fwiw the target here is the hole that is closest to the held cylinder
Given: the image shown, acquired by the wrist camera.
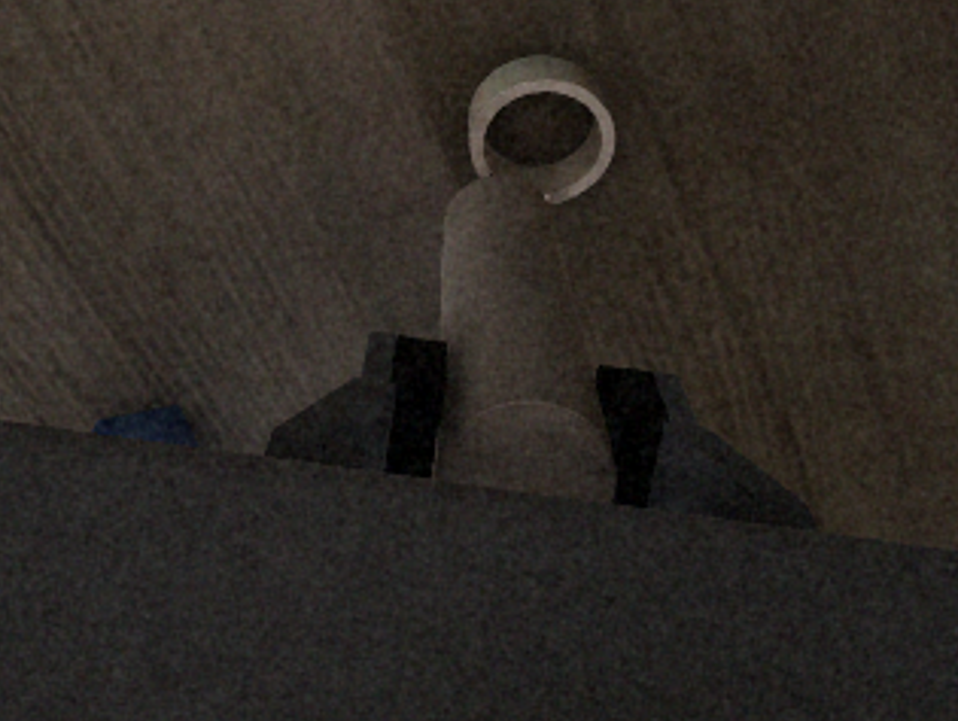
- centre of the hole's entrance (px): [542, 144]
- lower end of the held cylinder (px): [498, 225]
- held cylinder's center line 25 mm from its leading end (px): [503, 275]
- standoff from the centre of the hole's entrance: 13 mm
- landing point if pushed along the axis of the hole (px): [495, 196]

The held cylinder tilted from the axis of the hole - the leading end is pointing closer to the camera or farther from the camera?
farther

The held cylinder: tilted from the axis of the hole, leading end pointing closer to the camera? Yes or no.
no

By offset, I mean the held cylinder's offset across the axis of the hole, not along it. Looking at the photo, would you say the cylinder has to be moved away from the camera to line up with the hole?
No

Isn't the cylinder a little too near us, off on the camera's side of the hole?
No
